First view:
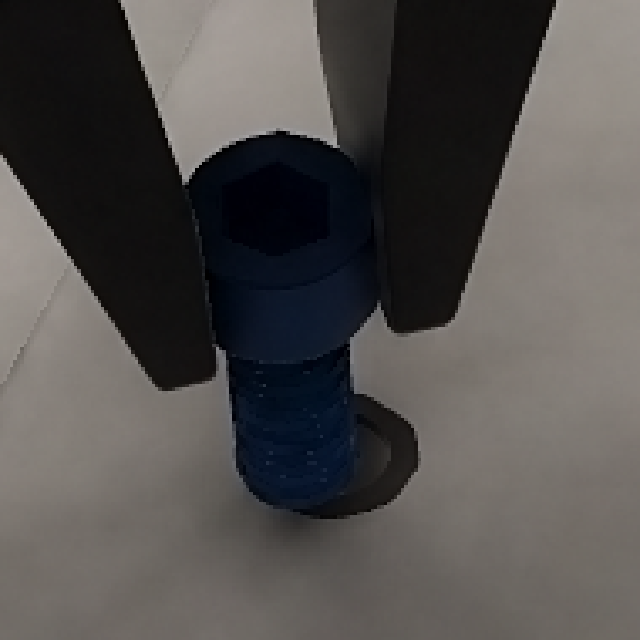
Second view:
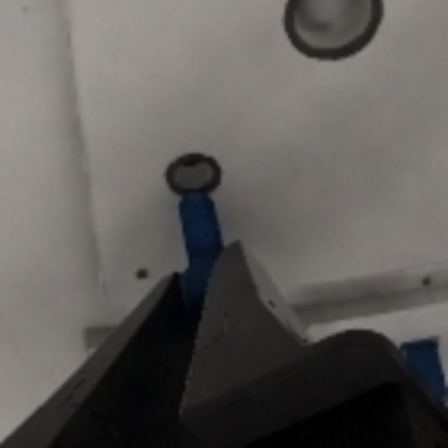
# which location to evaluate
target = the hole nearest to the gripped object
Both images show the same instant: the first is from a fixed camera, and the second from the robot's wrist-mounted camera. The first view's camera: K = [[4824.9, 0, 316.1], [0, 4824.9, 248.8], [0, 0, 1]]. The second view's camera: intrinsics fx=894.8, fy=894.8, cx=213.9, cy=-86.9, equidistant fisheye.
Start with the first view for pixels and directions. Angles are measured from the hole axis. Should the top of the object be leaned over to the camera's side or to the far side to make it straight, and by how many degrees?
To the far side, 12 degrees.
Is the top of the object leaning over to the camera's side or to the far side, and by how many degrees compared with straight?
To the camera's side, 12 degrees.
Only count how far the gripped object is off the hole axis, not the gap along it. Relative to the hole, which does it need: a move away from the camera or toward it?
away
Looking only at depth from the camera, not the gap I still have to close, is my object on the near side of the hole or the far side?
It's on the near side.
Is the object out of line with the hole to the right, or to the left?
left
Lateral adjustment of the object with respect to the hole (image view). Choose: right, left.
Right
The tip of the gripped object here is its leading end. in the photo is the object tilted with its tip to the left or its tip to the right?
right
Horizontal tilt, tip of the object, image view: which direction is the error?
Right
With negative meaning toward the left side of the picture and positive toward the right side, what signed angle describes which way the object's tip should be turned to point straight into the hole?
-2°
